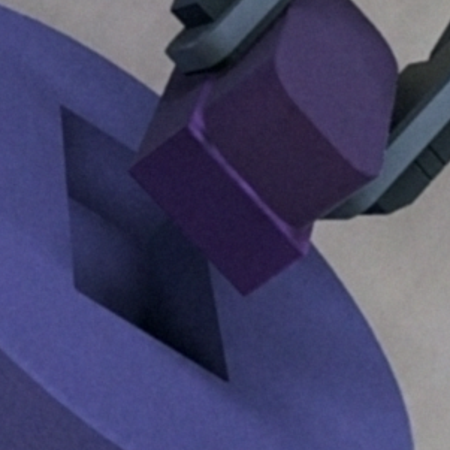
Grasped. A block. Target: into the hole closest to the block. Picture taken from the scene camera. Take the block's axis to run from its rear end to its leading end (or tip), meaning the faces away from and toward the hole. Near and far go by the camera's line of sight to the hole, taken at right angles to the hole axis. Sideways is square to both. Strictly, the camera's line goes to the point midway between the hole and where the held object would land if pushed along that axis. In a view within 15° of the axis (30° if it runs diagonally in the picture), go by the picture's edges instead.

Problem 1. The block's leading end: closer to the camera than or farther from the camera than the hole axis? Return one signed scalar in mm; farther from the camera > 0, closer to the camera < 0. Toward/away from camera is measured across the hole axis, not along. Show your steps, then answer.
Leading end at x=213, y=159, hole at x=139, y=235
Gap along the axis ≈ 23.4 mm
Pushed straight in, it lands at x=137, y=242
Its miss has a component of 7.6 px closer to the camera
Scale that way ≈ 2.04 px/mm
Offset = 7.6 / 2.04 = 3.7 mm
Answer: -3.7
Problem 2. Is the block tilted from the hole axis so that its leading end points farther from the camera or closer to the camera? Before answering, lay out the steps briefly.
If it were straight, the block would be seen about 70° from end-on
It's seen about 66° from end-on
Its rear end leans 70 - 66 = 4° closer to the camera, so its leading end points farther from the camera
Answer: Farther
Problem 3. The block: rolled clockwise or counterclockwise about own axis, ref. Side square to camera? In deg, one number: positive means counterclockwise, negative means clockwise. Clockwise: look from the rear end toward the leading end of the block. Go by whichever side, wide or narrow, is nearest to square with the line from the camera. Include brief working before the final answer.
Across its leading end, its midline runs from x=157, y=99 to x=267, y=218
Square to the camera, that would run from x=163, y=92 to x=263, y=226
So it's rolled about 15° counterclockwise
Answer: 15
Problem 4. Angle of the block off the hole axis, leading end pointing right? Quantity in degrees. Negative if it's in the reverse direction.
-10
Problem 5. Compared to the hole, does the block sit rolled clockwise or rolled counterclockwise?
Clockwise
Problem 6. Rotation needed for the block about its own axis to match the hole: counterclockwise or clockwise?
Counterclockwise
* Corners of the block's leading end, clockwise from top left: x=186, y=36, x=288, y=148, x=244, y=300, x=124, y=172
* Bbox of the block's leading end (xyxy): [124, 36, 288, 300]
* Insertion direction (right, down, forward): [-0.61, 0.71, 0.36]
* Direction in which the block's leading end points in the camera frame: [-0.71, 0.57, 0.42]
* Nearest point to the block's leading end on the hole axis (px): x=215, y=152
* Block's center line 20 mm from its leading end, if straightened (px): x=280, y=85
